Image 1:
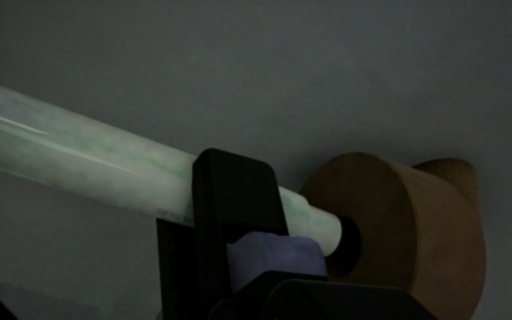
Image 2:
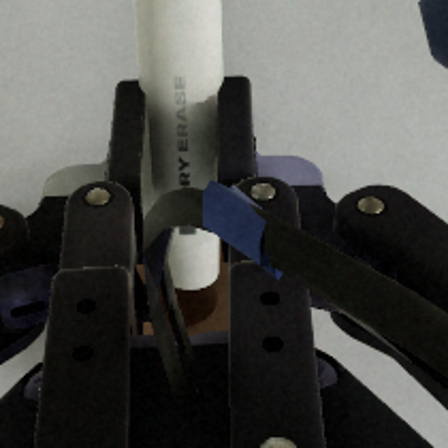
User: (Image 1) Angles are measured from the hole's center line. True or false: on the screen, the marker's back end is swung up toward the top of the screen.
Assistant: True

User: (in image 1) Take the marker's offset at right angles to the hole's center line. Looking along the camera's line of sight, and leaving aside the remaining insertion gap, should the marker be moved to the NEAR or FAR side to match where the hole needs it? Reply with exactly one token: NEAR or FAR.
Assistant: FAR

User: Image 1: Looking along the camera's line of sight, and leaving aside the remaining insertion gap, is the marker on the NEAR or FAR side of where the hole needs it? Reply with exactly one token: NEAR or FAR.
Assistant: NEAR

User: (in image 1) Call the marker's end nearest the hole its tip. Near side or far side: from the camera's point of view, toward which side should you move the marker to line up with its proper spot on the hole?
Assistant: Far side

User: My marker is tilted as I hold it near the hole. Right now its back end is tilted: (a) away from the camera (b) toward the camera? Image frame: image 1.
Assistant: a

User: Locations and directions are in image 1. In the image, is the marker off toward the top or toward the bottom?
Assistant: Top
